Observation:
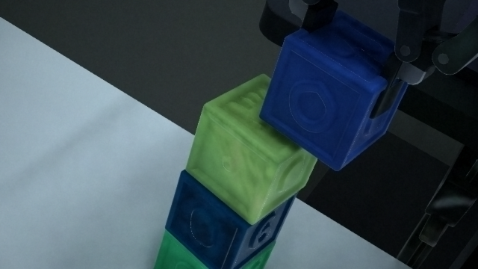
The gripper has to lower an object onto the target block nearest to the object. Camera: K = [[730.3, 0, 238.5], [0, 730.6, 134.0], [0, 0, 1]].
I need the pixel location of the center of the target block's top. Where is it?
(270, 113)
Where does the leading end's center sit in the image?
(322, 126)
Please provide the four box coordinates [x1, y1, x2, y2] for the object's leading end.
[256, 85, 385, 173]
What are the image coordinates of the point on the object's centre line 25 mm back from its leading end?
(336, 90)
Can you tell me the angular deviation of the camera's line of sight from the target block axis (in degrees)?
52.1°
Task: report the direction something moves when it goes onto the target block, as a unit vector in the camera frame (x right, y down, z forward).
[-0.25, 0.72, 0.65]
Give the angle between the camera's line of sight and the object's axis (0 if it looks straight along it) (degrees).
54.9°
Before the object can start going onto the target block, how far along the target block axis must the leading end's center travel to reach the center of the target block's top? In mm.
3.4 mm
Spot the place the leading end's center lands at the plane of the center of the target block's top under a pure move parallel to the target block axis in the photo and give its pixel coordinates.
(320, 130)
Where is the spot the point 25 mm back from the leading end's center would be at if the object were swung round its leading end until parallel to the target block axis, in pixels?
(337, 92)
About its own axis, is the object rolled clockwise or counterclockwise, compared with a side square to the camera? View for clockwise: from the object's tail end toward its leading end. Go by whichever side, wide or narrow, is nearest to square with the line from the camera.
clockwise
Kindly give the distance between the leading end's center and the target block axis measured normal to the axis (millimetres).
29.5 mm
